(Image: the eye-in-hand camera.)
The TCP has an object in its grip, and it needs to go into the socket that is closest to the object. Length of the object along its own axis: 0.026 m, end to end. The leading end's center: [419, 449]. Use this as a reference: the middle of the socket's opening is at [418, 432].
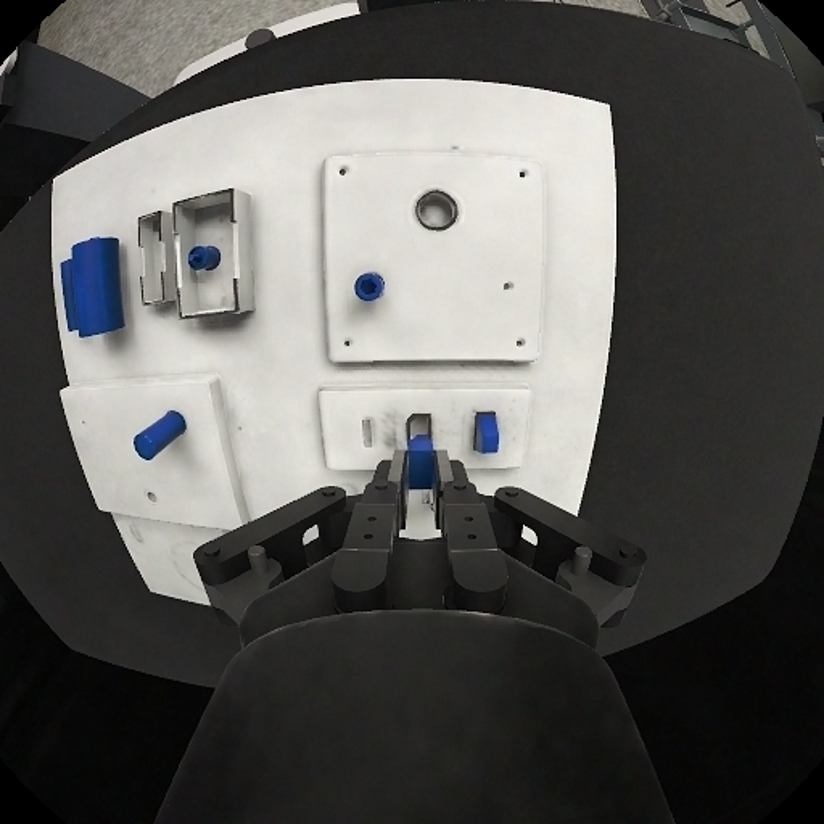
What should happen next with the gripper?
Tilt the object's back end 4° away from the viewer, pivoting on its leading end. Move the object 5 mm toward the viewer. Then push it straight in.
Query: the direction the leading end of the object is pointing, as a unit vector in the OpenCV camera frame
[-0.01, -0.30, 0.95]
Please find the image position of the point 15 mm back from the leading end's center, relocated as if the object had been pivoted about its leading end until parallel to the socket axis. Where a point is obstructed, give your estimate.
[419, 463]
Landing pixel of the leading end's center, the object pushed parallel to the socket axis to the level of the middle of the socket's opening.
[419, 441]
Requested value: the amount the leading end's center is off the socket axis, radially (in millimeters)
5 mm
